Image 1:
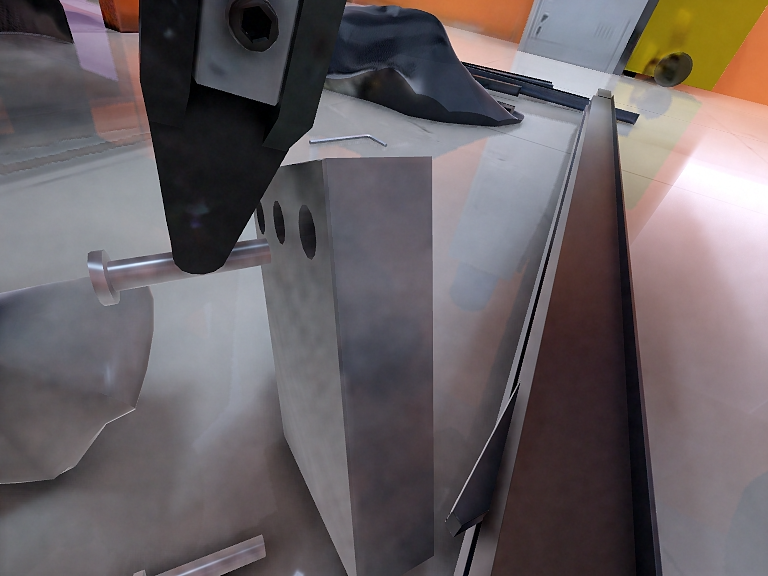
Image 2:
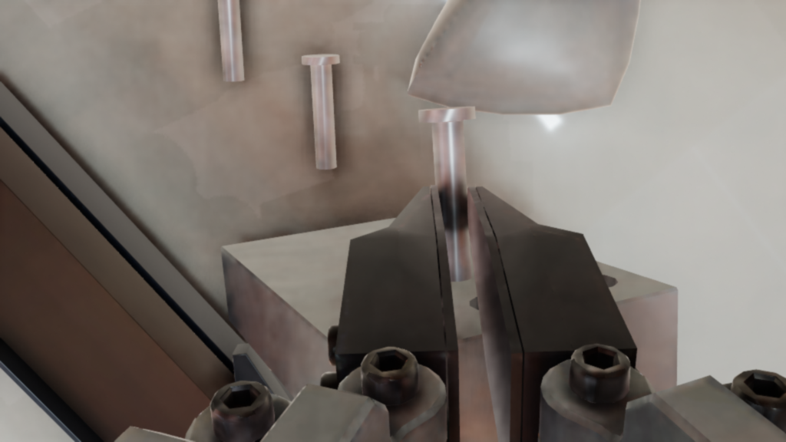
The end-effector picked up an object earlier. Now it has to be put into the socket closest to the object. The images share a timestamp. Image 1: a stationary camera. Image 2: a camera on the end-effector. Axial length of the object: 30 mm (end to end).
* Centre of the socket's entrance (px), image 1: (278, 222)
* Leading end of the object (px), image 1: (267, 250)
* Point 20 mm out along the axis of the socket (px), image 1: (179, 232)
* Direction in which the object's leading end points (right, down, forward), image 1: [0.88, -0.21, 0.42]
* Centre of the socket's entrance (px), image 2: (496, 302)
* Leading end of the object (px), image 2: (456, 277)
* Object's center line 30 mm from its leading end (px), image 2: (446, 108)
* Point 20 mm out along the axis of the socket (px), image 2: (492, 191)
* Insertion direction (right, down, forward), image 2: [0.07, 0.97, 0.21]
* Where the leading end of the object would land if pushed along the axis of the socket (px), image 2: (457, 300)
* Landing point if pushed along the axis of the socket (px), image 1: (287, 248)

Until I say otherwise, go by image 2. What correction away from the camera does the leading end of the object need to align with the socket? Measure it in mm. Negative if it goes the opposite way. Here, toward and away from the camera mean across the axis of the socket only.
-1.8

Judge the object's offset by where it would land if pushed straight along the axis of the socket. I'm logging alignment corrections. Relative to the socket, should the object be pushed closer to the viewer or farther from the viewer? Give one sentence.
It should be pushed closer to the viewer.

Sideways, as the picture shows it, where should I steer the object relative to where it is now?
Further right

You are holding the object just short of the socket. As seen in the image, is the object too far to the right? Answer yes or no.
No

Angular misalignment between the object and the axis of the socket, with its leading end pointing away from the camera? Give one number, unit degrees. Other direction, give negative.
-3

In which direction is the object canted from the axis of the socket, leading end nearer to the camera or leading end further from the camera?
Nearer

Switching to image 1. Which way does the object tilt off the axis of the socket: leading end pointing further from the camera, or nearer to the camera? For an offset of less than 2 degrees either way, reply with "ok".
ok

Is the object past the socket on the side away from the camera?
No
